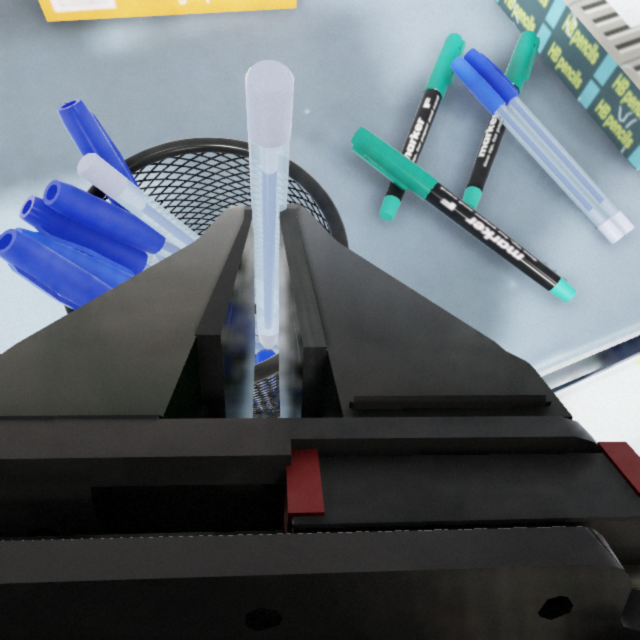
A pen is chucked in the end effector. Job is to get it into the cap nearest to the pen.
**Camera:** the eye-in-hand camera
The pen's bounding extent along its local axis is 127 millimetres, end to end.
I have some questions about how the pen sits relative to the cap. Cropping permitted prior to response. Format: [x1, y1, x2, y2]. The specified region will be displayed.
[210, 300, 310, 400]
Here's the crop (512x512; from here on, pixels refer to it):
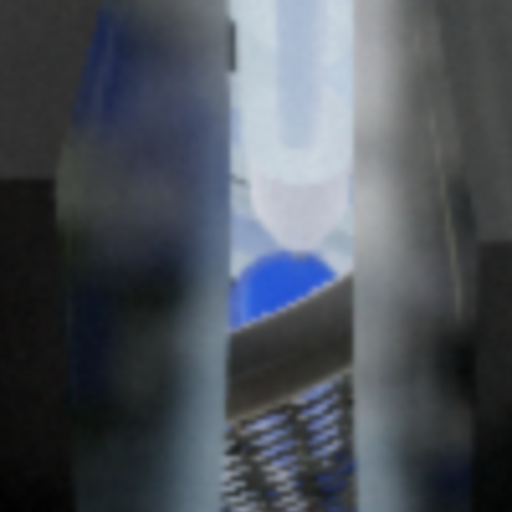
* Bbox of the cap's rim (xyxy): [240, 260, 336, 352]

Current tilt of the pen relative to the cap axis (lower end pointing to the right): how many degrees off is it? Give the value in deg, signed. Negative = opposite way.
0
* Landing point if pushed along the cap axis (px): (300, 341)
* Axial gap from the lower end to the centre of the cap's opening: 19.1 mm
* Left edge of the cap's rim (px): (238, 307)
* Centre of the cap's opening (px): (288, 306)

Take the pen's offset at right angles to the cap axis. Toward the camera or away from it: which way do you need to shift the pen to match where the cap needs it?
Away

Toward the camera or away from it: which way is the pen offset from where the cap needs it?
Toward
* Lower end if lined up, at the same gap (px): (286, 221)
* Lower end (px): (299, 259)
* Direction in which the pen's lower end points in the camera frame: [-0.09, 0.38, 0.92]
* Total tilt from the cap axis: 0 degrees
